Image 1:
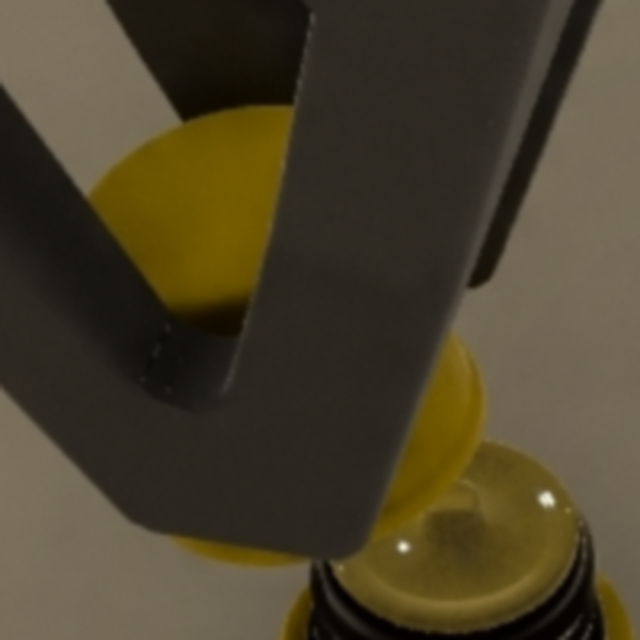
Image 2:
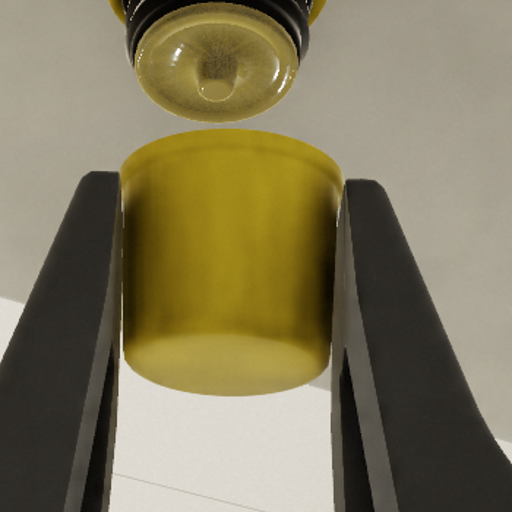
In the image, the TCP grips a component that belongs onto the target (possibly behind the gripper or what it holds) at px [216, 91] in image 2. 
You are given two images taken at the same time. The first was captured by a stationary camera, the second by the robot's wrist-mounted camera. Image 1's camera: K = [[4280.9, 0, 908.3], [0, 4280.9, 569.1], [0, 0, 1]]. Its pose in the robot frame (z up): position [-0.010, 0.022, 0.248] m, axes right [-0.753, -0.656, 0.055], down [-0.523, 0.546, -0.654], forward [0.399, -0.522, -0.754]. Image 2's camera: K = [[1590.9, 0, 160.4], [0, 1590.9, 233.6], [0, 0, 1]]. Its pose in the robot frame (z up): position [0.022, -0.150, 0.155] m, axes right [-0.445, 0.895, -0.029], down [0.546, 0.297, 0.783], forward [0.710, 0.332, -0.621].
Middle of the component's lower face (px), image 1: (313, 440)
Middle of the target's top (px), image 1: (450, 495)
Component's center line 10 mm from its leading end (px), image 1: (266, 318)
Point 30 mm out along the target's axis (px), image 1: (437, 140)
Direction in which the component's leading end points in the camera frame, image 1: [0.18, 0.70, 0.69]
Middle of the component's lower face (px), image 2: (230, 180)
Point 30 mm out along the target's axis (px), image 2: (213, 355)
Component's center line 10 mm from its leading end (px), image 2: (228, 275)
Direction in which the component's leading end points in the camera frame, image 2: [0.04, -0.91, 0.41]
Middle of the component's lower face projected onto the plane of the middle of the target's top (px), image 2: (230, 148)
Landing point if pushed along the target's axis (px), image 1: (316, 485)
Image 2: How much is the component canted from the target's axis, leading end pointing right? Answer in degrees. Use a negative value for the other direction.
1
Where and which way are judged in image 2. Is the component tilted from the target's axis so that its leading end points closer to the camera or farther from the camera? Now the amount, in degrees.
14° closer
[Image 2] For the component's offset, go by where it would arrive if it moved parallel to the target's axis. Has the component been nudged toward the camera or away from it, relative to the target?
Away from it
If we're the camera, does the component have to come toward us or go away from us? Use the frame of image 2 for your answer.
toward us
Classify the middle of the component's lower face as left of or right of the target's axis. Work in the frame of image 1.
Left
